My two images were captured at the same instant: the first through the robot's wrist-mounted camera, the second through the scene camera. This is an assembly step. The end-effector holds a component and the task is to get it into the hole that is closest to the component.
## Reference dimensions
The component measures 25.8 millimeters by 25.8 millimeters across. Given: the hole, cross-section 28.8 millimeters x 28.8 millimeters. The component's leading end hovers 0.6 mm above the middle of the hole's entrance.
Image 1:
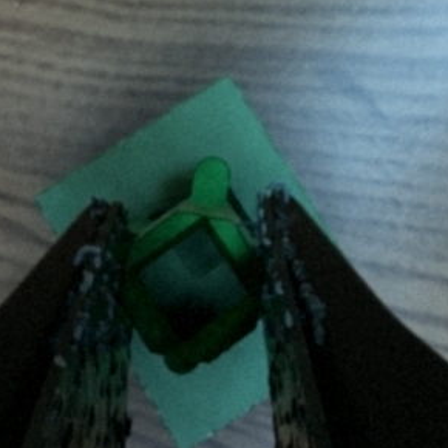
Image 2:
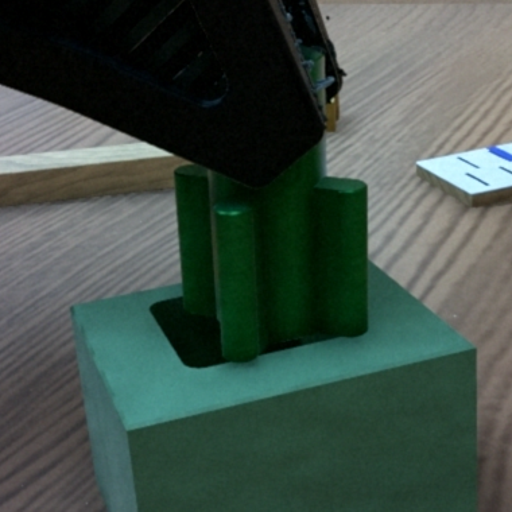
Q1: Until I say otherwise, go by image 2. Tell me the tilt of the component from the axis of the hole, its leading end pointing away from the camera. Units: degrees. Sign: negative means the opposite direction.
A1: 0.8
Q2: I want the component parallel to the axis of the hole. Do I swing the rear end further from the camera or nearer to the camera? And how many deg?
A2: 0.8 deg further
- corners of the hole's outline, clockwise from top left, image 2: [145, 304], [291, 273], [353, 334], [187, 372]
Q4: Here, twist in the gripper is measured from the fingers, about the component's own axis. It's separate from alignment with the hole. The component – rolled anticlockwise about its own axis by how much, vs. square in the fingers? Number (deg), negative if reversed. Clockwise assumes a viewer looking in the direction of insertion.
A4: 32.2
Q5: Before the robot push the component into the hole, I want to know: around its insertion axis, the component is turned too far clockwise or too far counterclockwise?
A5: Too far counterclockwise
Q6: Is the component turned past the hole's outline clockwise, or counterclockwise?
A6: counterclockwise
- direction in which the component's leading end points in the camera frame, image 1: [0.02, 0.17, 0.98]
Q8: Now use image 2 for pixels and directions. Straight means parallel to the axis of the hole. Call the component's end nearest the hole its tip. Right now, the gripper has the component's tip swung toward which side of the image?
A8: Left
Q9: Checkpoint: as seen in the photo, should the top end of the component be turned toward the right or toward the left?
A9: left
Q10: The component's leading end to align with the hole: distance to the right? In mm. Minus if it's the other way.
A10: -5.0
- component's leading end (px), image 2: [273, 318]
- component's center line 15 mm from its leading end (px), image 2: [269, 238]
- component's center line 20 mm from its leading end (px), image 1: [198, 257]
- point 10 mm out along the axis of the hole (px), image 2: [239, 266]
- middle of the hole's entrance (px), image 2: [244, 318]
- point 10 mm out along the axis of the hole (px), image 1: [195, 282]
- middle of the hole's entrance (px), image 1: [197, 271]
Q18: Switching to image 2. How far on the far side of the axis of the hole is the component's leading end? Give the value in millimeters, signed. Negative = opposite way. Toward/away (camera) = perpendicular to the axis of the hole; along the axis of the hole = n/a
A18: -2.2
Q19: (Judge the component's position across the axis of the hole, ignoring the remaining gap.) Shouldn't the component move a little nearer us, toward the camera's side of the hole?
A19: No
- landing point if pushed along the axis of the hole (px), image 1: [201, 243]
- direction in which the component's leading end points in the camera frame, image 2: [0.06, 0.92, 0.38]
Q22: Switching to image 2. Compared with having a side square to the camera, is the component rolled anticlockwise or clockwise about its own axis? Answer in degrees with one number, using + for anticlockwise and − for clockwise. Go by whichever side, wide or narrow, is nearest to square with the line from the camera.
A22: 21.8
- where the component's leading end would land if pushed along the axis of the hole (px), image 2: [273, 321]
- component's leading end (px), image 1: [201, 243]
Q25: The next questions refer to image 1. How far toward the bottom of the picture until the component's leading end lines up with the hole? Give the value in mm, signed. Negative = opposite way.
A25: 5.5
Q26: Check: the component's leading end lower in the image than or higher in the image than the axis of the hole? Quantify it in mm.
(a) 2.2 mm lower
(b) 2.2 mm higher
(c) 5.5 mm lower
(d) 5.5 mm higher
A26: d
